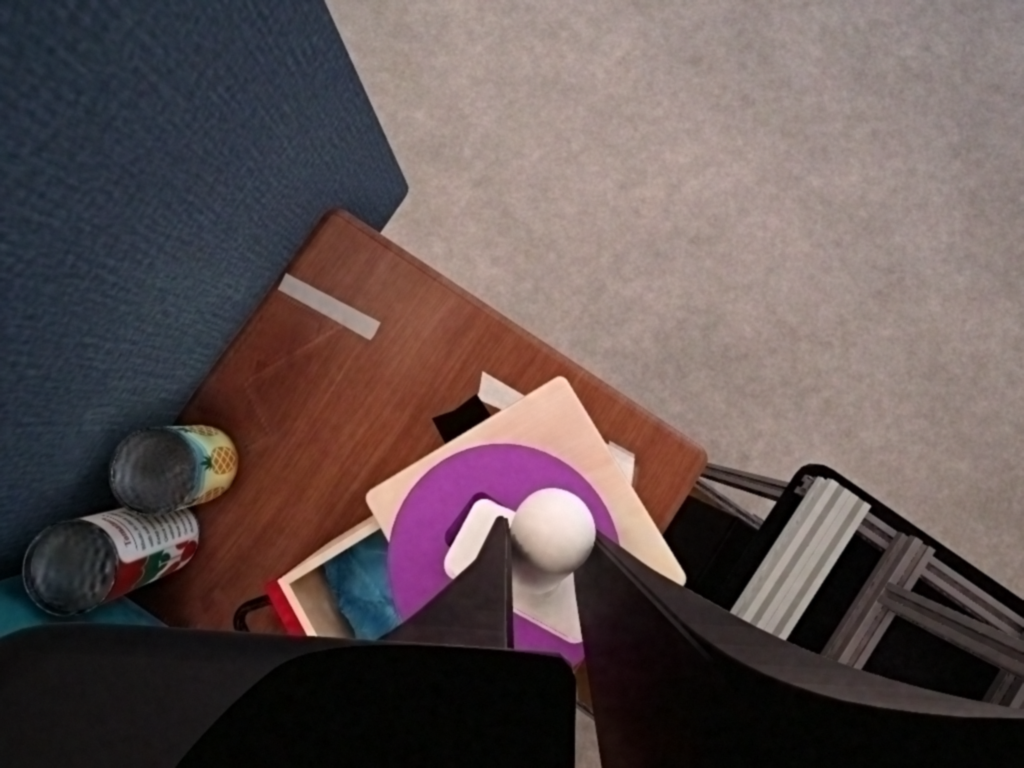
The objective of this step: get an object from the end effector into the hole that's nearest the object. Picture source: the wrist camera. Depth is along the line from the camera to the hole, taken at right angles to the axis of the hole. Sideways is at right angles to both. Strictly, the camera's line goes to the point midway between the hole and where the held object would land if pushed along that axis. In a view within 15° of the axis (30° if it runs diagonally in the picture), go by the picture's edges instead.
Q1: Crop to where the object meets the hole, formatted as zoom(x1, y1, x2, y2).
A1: zoom(280, 358, 690, 768)
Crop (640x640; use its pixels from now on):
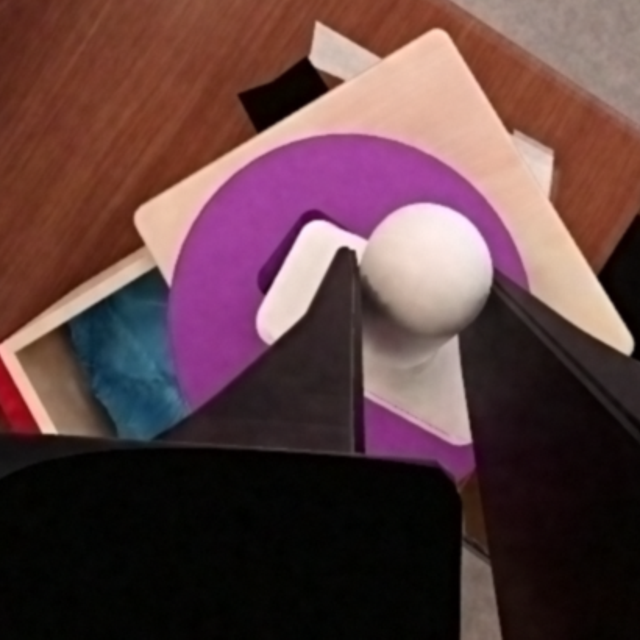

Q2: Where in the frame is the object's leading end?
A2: (383, 329)

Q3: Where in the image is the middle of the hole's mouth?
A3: (356, 294)

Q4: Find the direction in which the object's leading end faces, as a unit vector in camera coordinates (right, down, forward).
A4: [-0.12, 0.54, 0.83]

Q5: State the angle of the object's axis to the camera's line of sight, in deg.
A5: 14°

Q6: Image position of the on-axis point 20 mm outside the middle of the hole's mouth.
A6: (366, 270)

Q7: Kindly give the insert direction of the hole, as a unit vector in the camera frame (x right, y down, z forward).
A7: [-0.13, 0.58, 0.80]

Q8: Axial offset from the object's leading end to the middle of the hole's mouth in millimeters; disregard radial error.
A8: 41 mm

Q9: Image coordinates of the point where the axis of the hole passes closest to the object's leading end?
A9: (379, 239)

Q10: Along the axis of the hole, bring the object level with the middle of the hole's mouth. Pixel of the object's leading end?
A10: (358, 371)

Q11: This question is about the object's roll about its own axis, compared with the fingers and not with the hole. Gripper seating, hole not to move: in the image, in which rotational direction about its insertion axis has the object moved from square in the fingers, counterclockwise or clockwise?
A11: Clockwise

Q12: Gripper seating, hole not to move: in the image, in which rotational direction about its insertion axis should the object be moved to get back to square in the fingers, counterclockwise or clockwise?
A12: Counterclockwise

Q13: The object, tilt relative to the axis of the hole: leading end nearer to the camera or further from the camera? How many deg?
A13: further, 3°

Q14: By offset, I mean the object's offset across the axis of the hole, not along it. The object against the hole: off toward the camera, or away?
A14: toward the camera

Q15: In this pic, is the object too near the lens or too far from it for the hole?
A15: Too near

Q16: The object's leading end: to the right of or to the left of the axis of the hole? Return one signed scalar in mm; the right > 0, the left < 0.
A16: 9

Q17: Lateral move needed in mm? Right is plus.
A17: -9 mm

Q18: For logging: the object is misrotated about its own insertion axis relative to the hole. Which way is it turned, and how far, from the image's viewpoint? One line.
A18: counterclockwise 8 degrees

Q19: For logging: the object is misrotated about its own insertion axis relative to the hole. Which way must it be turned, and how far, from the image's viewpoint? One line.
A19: clockwise 8 degrees
